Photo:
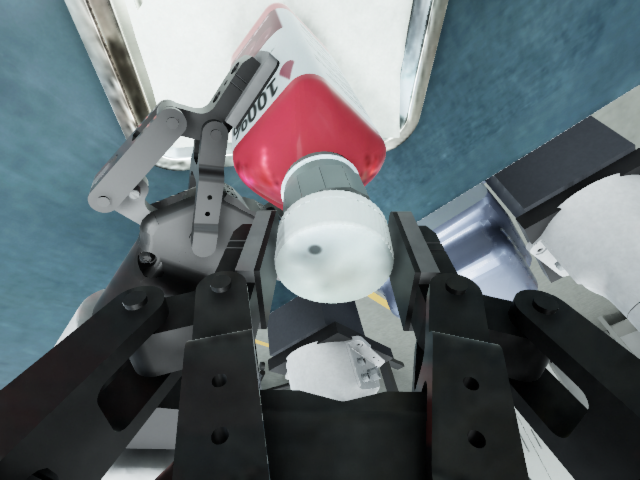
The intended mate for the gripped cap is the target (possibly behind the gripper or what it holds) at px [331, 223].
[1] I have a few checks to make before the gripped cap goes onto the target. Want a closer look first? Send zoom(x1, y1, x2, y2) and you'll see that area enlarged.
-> zoom(240, 140, 430, 330)
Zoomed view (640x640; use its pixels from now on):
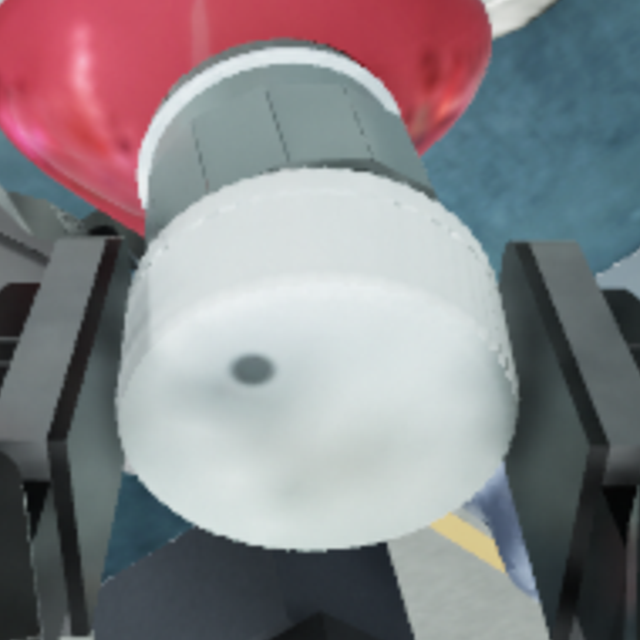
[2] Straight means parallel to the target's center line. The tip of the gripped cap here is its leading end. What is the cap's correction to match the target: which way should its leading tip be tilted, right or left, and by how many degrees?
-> Left, 9 degrees
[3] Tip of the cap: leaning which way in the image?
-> Right
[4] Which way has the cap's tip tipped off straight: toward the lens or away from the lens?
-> Away from the lens, by 6°.
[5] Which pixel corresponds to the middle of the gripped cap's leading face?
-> (312, 317)
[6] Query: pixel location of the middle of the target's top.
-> (307, 280)
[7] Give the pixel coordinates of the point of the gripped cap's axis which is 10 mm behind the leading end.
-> (314, 381)
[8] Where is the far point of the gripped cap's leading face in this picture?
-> (344, 437)
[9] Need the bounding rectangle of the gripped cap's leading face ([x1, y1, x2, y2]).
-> [128, 164, 497, 439]
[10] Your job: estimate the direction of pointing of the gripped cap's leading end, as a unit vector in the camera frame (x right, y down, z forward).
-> [0.00, -0.68, 0.73]
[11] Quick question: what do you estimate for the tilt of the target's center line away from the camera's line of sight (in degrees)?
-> 46
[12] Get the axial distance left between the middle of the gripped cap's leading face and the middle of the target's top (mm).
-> 6
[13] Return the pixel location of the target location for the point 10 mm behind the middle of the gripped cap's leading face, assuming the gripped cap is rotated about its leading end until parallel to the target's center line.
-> (331, 384)
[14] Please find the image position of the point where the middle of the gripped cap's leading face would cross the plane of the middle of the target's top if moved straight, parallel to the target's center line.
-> (301, 280)
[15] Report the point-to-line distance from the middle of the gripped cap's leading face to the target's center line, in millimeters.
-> 1
